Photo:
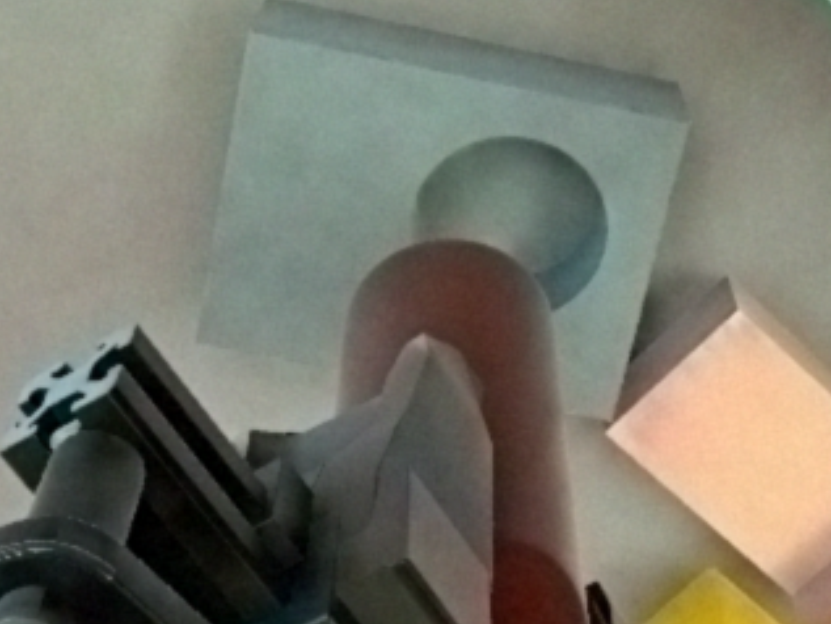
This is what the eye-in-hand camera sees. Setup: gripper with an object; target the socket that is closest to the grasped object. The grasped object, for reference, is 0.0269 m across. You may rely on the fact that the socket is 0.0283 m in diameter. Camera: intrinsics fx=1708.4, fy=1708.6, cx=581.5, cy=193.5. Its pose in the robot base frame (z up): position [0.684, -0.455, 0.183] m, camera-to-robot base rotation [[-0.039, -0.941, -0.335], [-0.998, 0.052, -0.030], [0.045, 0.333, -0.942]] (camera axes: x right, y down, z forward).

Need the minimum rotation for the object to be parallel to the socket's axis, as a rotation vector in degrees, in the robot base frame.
[-1, 4, 0]
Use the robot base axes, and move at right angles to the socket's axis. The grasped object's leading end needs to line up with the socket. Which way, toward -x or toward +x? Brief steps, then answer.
Move to the right ≈ 7.7 mm, along [-0.08, -1.00, 0.00]
Move further from the camera ≈ -4.1 mm, along [-1.00, 0.08, 0.00]
x: 7.7 × -0.08 + -4.1 × -1.0 = 3.5 mm
=> +x
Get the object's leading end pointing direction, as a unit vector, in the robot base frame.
[0.07, 0.02, -1.00]
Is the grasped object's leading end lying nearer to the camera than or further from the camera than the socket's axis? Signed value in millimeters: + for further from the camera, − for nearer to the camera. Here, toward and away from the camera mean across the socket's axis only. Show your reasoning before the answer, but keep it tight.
Leading end at [449, 330], socket at [509, 230]
Gap along the axis ≈ 26.4 mm
Pushed straight in, it lands at [454, 255]
Its miss has a component of 26.5 px further from the camera
Scale that way ≈ 6.5 px/mm
Offset = 26.5 / 6.5 = 4.1 mm
=> +4.1
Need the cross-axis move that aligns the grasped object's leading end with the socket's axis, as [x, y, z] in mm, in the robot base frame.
[3.4, -8.0, 0.0]
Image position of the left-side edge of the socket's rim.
[409, 227]
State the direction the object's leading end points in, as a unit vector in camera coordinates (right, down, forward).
[-0.07, -0.40, 0.92]
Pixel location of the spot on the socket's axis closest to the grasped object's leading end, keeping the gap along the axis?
[510, 302]
